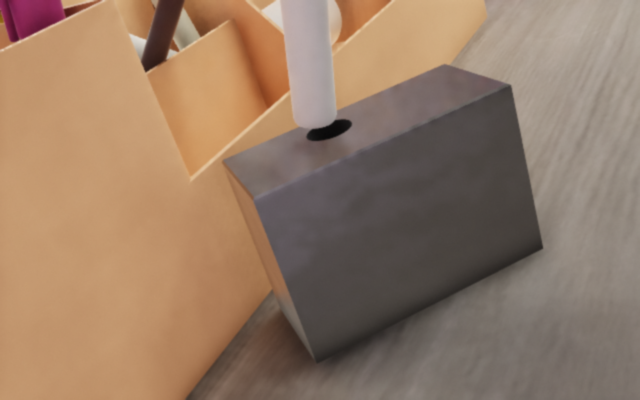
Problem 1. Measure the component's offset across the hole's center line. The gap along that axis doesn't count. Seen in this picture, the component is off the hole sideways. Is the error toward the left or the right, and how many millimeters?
Toward the left, 2.3 mm
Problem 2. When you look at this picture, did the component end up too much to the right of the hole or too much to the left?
left
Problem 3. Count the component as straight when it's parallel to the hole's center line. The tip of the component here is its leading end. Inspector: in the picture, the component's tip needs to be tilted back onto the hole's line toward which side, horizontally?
Right
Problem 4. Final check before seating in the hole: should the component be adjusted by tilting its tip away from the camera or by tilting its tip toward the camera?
It should be adjusted by tilting its tip 9° toward the camera.
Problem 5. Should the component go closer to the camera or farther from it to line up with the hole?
Farther
